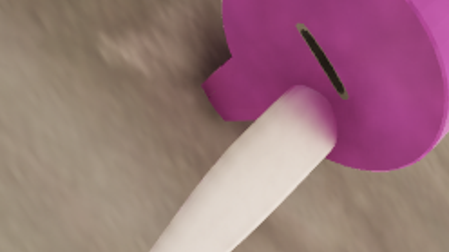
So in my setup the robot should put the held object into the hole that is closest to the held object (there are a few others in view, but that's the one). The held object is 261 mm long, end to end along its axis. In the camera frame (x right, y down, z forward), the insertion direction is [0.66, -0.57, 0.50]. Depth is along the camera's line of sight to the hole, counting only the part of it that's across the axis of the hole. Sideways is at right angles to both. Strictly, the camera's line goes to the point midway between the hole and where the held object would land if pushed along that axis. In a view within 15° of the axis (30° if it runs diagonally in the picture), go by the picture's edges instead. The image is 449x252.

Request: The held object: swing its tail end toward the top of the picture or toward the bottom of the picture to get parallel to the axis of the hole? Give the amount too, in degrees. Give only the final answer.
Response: 4° up

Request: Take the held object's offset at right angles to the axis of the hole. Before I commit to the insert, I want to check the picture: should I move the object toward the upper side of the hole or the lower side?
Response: Move it toward the upper side in the picture.

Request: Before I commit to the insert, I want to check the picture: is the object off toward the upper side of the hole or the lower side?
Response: It's off toward the lower side in the picture.

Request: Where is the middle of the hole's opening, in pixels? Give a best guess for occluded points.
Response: (323, 61)

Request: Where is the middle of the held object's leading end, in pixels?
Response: (326, 101)

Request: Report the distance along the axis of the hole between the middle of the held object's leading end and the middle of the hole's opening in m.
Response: 0.0073 m

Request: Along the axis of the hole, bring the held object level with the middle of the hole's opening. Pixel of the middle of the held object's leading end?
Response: (345, 84)
